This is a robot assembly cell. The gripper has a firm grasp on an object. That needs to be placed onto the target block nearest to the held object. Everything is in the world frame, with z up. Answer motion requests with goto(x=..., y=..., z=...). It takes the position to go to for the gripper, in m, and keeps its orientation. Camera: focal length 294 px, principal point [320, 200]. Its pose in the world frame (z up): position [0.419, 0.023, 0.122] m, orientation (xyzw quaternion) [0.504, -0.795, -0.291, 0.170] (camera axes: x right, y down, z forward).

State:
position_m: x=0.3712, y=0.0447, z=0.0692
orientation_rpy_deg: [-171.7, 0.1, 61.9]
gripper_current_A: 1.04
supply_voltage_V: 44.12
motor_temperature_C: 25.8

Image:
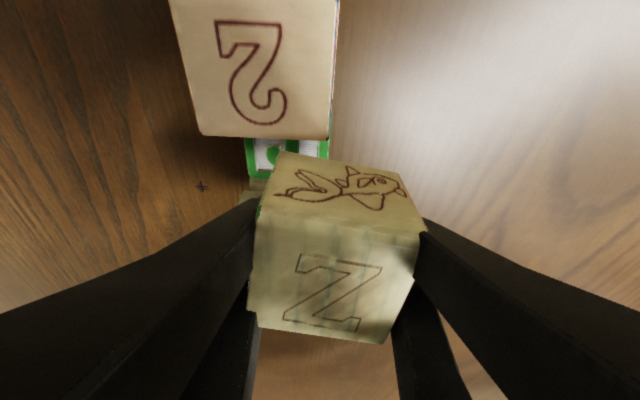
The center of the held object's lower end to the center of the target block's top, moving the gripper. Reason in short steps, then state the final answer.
Now at x=0.3712, y=0.0447, z=0.0692
Move by x=0.0084, y=0.0122, z=-0.0306
x: 0.3712 + 0.0084 = 0.3796
y: 0.0447 + 0.0122 = 0.0569
z: 0.0692 - 0.0306 = 0.0386
So: goto(x=0.3796, y=0.0569, z=0.0386)

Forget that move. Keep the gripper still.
goto(x=0.3712, y=0.0447, z=0.0692)
